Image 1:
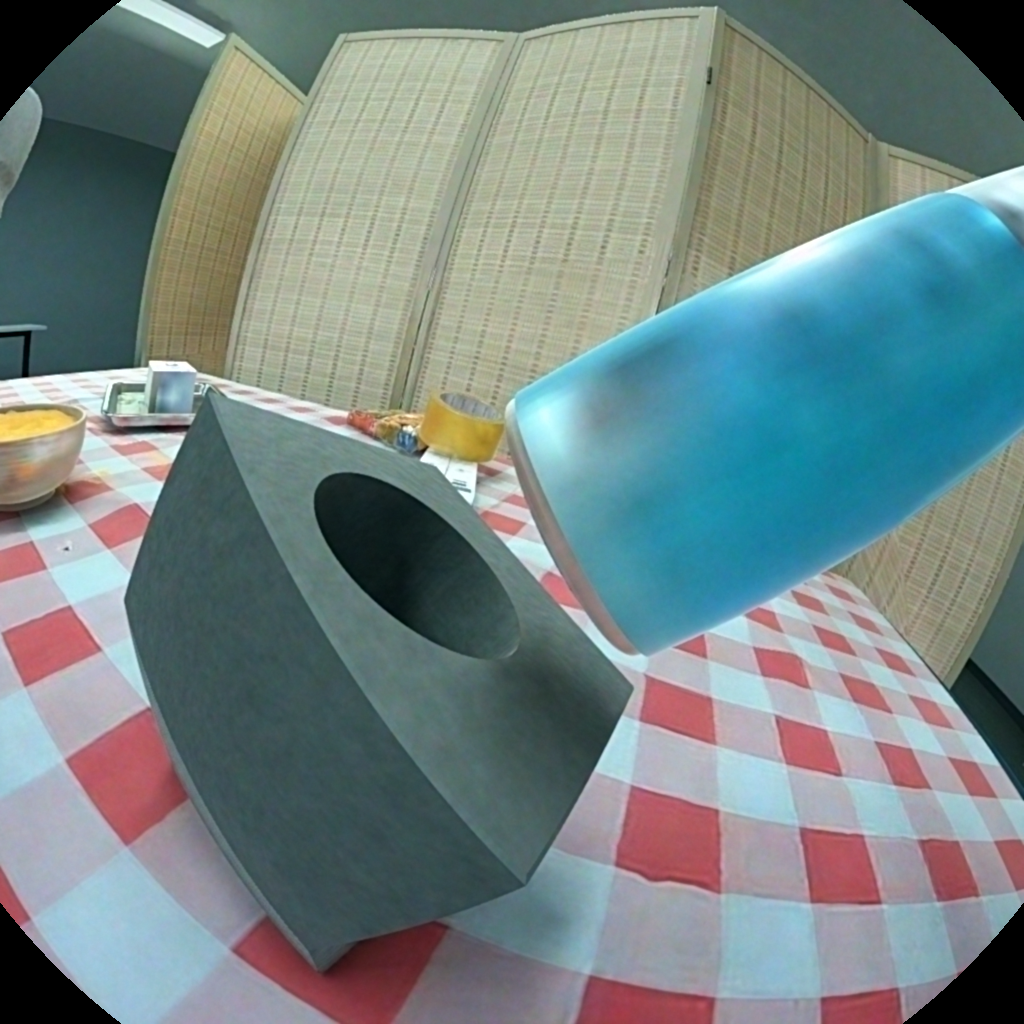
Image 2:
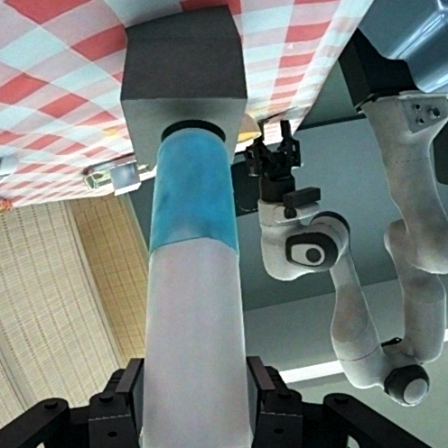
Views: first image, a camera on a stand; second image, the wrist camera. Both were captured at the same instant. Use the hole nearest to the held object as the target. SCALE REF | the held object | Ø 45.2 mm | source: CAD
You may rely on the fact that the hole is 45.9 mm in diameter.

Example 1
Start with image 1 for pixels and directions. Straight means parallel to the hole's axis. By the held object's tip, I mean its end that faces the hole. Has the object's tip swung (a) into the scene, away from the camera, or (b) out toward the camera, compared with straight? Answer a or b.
a
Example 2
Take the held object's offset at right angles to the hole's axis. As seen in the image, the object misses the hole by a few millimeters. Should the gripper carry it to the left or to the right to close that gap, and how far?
To the left, 14.8 mm
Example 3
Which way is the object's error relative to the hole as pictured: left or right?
Right
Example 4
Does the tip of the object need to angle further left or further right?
Further right
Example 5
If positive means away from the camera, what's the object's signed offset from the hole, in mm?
-4.7 mm
